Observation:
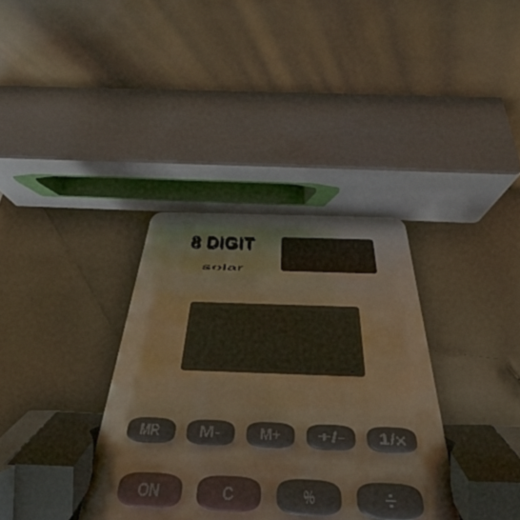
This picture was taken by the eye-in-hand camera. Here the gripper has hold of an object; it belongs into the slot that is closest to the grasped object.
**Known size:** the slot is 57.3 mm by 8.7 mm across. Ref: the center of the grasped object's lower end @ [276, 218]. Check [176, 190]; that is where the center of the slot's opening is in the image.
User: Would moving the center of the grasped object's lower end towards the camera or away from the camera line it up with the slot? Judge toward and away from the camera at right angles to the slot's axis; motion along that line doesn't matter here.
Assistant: towards
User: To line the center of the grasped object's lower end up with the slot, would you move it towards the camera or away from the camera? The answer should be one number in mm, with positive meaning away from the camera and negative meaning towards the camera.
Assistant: -7.0
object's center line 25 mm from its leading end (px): [273, 332]
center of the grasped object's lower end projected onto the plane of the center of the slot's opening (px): [277, 214]
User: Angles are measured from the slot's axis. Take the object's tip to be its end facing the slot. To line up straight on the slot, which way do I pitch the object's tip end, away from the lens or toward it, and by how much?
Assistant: Toward the lens, 8°
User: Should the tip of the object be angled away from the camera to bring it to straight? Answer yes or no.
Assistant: no
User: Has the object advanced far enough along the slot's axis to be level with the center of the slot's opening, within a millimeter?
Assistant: yes
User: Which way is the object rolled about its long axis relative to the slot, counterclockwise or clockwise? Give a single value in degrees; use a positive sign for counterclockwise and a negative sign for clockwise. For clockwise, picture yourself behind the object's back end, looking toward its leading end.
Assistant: 0
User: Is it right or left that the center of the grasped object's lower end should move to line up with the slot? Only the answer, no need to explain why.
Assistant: left
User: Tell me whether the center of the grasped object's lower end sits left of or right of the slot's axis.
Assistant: right
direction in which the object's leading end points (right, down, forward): [0.04, -0.76, 0.65]
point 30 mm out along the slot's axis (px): [148, 345]
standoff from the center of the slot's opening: 0.9 mm
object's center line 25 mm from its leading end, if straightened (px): [271, 337]
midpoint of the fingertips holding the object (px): [270, 454]
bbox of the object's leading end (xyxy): [156, 210, 402, 227]
